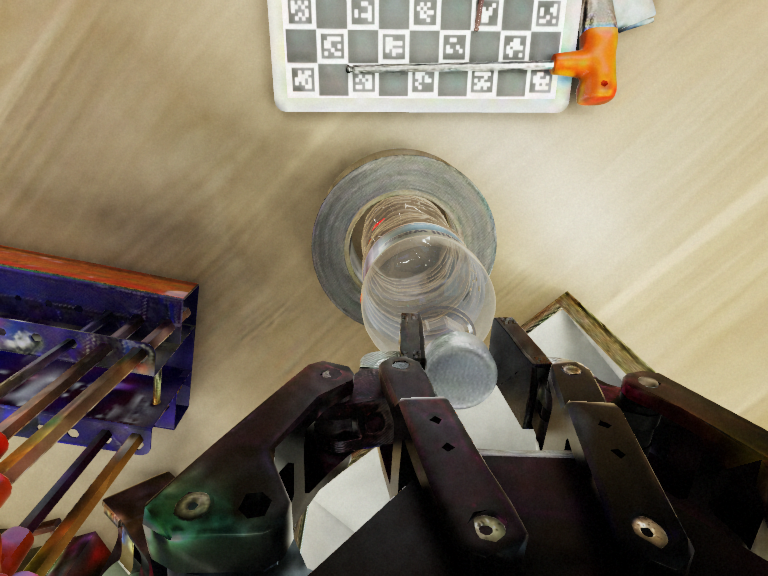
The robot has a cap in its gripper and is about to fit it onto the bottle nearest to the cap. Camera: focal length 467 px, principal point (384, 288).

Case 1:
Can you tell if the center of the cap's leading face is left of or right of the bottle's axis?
right

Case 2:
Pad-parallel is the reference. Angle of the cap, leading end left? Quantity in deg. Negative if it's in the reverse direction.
1

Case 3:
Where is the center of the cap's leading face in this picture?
(455, 363)

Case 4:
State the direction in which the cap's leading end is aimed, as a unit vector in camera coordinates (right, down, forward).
[-0.03, -0.38, 0.93]

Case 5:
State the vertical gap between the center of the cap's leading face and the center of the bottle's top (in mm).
10.2

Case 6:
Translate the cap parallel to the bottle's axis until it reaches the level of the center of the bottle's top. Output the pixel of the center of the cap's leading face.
(451, 350)
